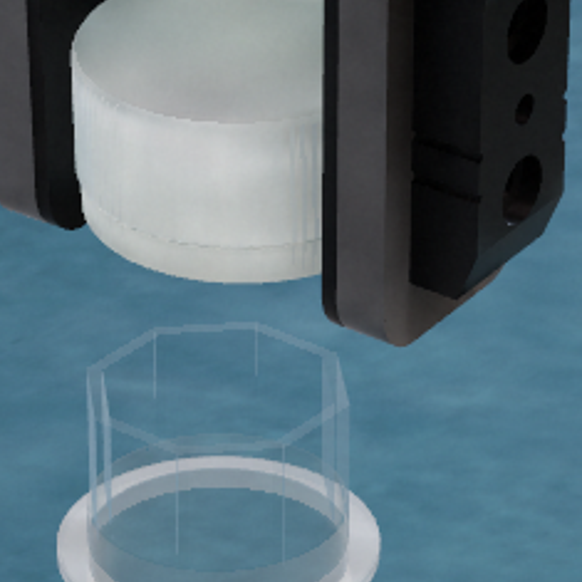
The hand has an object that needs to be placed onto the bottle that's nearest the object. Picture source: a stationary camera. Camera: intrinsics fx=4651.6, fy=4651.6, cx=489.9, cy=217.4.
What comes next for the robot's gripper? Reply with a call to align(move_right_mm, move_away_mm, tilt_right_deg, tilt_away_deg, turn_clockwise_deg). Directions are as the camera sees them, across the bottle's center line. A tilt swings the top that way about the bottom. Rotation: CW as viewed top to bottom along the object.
align(-3.2, 7.2, 1, 2, 0)
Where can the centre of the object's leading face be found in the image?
(250, 198)
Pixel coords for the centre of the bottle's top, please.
(217, 386)
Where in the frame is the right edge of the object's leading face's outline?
(417, 194)
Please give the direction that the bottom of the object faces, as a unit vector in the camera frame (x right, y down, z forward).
[0.00, 0.86, 0.50]
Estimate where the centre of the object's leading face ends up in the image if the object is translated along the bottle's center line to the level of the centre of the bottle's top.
(251, 425)
